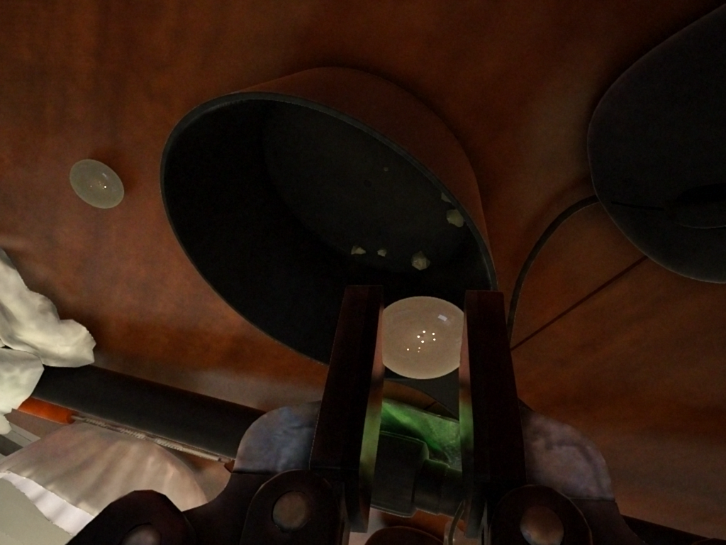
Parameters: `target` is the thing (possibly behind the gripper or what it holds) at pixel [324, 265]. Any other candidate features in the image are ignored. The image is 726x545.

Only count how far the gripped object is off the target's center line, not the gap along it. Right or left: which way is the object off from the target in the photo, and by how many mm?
Right, 25.3 mm

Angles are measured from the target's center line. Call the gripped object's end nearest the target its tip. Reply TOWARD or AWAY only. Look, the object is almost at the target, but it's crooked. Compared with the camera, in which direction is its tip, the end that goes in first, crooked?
AWAY

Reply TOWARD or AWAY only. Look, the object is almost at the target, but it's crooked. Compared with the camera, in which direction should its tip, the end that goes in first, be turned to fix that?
TOWARD

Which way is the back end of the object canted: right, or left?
It's canted right.

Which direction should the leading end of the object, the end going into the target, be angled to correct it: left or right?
right

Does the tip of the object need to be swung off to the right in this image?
Yes.

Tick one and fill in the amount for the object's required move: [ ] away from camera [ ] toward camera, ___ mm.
Away from camera, 16.9 mm

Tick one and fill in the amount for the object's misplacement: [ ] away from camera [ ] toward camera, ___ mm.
Toward camera, 16.9 mm
